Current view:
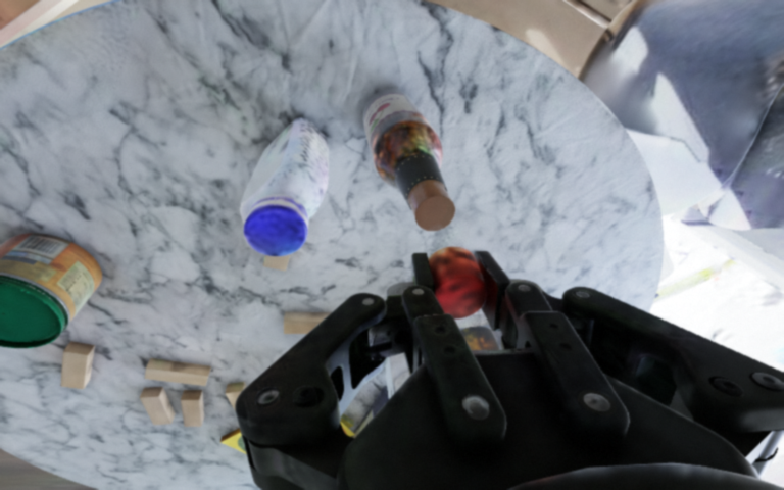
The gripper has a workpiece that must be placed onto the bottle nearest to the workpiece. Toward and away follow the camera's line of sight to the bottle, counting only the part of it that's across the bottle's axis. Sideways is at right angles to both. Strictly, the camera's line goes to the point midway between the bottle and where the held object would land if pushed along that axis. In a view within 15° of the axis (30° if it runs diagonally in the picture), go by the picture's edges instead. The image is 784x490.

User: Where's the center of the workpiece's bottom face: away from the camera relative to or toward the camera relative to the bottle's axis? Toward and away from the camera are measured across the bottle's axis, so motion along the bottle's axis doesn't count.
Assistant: Away
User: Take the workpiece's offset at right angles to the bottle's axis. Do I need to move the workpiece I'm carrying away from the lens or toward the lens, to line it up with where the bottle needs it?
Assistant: I need to move it toward the lens.
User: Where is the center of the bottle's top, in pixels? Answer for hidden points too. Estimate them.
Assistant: [435, 214]
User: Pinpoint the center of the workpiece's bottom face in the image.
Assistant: [450, 268]
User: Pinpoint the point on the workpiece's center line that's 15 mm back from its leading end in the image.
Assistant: [456, 289]
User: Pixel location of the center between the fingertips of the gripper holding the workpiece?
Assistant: [448, 268]
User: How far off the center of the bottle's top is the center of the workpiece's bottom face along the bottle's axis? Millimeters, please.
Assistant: 26.0 mm
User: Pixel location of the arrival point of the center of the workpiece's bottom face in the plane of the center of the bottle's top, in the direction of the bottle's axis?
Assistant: [436, 237]
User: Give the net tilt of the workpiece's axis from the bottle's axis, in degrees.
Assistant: 6°
